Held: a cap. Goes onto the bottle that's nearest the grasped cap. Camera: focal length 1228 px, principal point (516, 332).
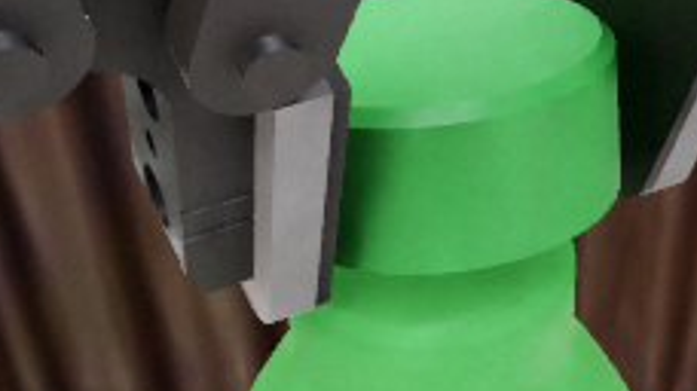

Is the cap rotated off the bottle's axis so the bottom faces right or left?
Right
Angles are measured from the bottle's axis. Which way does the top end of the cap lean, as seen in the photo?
Left
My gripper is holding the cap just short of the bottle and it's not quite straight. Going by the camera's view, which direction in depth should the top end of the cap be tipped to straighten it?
Toward the camera
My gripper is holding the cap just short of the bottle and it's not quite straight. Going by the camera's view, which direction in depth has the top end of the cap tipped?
Away from the camera
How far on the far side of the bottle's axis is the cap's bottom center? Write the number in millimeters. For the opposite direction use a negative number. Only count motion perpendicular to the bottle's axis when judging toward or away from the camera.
+4.0
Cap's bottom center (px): (446, 186)
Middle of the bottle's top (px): (428, 239)
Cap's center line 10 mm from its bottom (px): (436, 105)
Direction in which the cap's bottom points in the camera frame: [0.07, 0.84, 0.54]
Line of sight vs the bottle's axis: 53 deg
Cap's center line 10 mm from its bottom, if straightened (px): (443, 111)
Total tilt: 9 deg
